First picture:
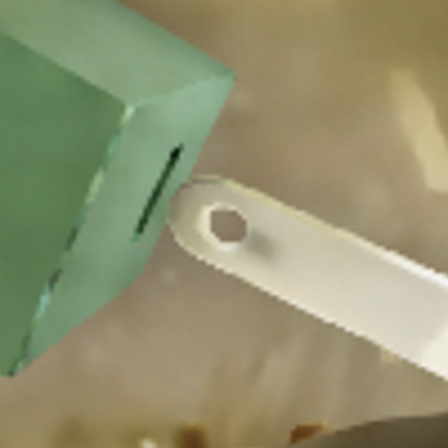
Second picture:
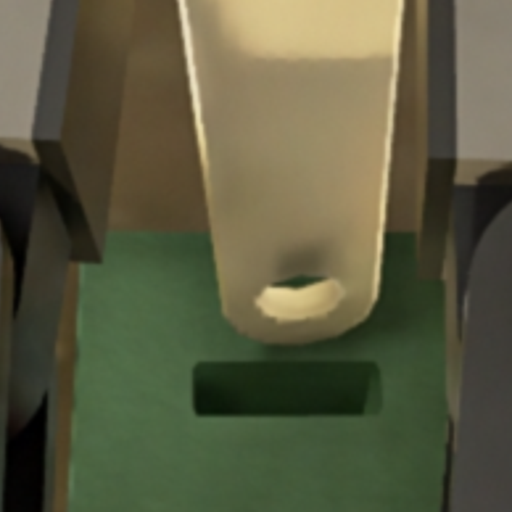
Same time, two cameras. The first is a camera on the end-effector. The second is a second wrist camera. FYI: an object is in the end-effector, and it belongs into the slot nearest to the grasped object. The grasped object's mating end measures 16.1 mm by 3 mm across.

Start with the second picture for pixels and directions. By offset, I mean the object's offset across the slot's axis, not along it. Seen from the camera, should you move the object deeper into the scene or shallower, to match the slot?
Shallower
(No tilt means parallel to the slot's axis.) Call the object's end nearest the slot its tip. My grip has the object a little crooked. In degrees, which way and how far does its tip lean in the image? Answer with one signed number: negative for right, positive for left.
-4°
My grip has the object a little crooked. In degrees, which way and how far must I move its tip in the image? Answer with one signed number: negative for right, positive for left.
4°
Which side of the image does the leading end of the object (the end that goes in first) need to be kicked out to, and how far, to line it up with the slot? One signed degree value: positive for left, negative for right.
4°
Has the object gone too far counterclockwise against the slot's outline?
Yes
